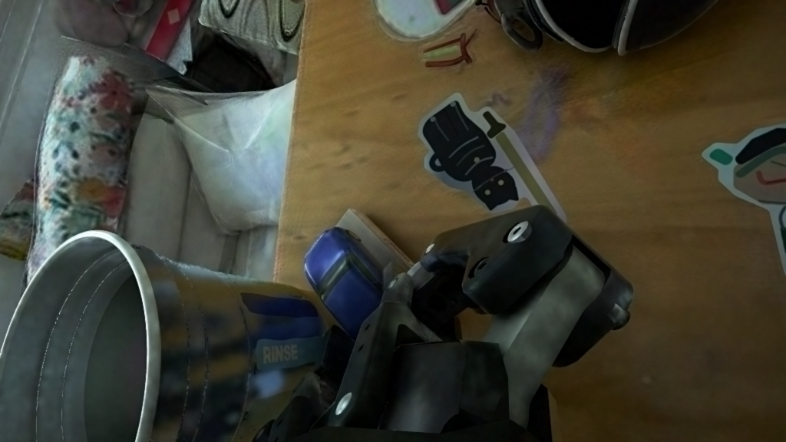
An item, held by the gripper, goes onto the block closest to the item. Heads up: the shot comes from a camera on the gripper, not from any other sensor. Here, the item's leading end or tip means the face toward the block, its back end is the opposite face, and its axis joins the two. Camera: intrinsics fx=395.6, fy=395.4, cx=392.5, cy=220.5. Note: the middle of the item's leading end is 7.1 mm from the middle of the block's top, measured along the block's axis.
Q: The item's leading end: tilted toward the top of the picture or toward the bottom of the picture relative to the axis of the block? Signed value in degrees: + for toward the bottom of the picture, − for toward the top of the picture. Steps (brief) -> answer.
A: Leading end at [364, 287]
20 mm back along its center line: [340, 285]
If it were straight, that would be at [340, 284]
The difference has a component of 0.7 px toward the bottom of the picture
At about 2.27 px/mm, that's 0.7 / 2.27 = 0.3 mm
Its back end leans asin(0.3 / 20) = 1° that way, so its leading end points toward the top of the picture
Answer: -1
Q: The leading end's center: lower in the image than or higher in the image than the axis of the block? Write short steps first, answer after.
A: Leading end at [364, 287], block at [377, 268]
Gap along the axis ≈ 7.1 mm
Pushed straight on, it lands at [372, 288]
Its miss has a component of 20.2 px toward the bottom of the picture
Scale that way ≈ 2.0 px/mm
Offset = 20.2 / 2.0 = 10.1 mm
Answer: lower
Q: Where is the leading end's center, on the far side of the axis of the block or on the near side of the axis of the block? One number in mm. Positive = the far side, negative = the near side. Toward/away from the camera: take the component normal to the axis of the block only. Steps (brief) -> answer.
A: Leading end at [364, 287], block at [377, 268]
Gap along the axis ≈ 7.1 mm
Pushed straight on, it lands at [372, 288]
Its miss has a component of 2.4 px to the far side
Scale that way ≈ 1.67 px/mm
Offset = 2.4 / 1.67 = 1.4 mm
Answer: 1.4
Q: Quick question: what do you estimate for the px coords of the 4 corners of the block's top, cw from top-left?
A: [349, 206], [445, 302], [411, 342], [323, 241]
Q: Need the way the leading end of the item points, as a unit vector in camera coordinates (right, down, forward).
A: [0.48, 0.19, 0.86]
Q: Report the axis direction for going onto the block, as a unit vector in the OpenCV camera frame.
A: [0.49, 0.21, 0.85]
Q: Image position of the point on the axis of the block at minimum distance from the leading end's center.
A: [370, 267]
